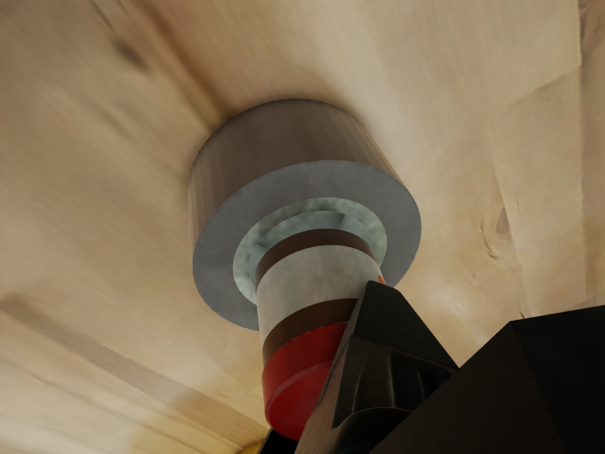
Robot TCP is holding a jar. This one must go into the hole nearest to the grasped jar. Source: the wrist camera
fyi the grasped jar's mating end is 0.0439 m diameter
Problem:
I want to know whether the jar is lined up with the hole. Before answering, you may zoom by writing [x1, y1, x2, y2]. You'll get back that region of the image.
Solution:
[210, 170, 440, 400]
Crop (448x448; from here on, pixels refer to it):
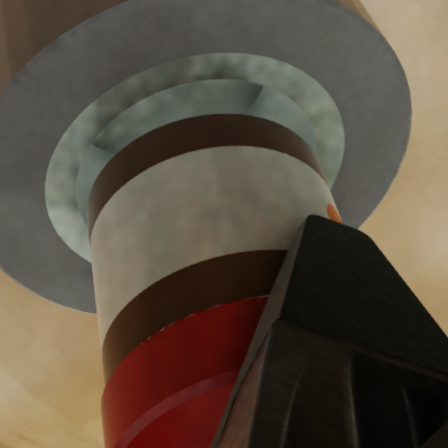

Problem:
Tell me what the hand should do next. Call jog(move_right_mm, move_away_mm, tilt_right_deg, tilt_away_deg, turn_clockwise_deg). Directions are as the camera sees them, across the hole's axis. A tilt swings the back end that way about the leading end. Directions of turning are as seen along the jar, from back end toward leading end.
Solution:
jog(0.2, 0.5, 4, 0, 0)

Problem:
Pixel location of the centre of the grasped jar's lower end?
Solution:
x=204, y=196

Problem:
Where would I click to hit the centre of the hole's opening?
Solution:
x=198, y=177

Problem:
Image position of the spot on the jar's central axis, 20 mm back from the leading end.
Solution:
x=225, y=281

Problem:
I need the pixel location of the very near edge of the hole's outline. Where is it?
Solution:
x=168, y=88

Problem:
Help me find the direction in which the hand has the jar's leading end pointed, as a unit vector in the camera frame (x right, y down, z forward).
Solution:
[-0.16, -0.65, 0.74]

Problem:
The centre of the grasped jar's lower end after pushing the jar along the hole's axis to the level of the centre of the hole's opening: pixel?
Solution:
x=197, y=175

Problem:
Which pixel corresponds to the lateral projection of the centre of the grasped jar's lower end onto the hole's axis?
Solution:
x=205, y=197
